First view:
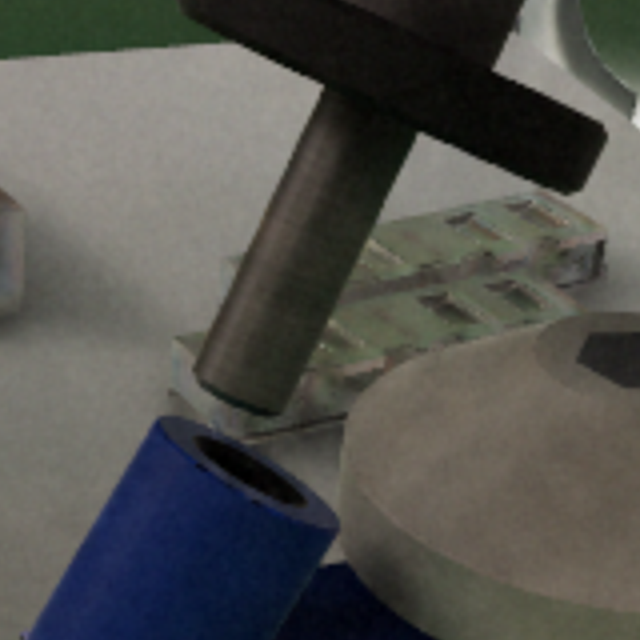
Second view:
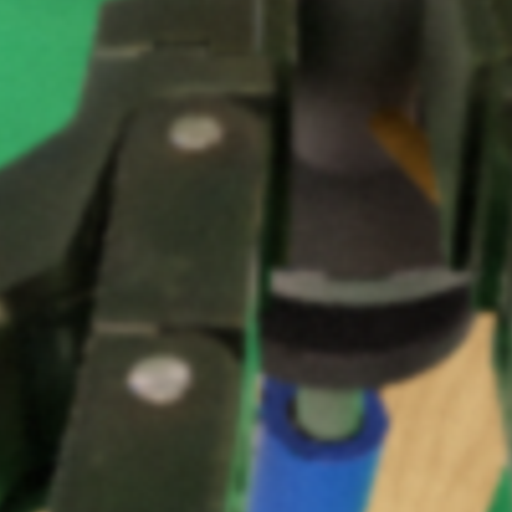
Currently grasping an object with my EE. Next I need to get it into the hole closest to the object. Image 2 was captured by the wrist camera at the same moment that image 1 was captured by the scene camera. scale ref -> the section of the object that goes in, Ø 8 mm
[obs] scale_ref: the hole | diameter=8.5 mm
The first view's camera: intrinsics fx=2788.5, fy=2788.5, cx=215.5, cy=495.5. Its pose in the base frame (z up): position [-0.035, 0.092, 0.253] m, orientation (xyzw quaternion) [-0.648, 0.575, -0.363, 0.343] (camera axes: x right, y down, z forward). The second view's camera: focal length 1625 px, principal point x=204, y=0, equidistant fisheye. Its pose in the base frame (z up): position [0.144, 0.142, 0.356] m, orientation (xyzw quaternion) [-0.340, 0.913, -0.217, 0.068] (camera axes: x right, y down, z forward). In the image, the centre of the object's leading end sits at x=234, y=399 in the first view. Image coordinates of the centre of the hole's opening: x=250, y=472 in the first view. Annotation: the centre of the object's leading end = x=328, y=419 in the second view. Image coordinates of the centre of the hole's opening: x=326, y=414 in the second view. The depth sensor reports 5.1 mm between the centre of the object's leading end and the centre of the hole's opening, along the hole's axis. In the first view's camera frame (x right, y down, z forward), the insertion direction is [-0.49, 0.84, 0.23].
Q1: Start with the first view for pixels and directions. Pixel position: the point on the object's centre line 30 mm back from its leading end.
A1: x=402, y=42

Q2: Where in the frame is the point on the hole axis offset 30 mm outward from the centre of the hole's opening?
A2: x=442, y=140

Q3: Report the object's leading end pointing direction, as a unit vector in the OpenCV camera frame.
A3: [-0.42, 0.89, 0.18]

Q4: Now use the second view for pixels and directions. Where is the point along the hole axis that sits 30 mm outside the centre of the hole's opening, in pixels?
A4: x=360, y=254

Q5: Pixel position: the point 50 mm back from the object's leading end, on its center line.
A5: x=349, y=123

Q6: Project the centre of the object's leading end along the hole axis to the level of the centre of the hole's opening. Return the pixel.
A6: x=323, y=443

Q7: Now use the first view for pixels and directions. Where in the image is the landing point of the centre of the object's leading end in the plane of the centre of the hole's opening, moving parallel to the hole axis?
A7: x=202, y=455

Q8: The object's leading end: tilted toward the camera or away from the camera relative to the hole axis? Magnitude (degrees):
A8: toward, 3°

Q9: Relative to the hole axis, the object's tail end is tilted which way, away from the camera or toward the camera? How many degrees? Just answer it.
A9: away, 3°

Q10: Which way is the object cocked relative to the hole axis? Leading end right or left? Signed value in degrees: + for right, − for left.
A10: 5

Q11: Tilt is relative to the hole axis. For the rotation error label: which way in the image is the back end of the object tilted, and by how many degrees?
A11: Left, 5°

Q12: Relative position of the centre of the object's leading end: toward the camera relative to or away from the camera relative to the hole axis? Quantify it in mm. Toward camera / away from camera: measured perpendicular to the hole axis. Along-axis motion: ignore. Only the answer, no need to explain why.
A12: toward, 3.2 mm

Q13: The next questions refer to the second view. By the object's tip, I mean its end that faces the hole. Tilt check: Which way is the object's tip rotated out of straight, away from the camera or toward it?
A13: The tip is rotated 2° away from the camera.
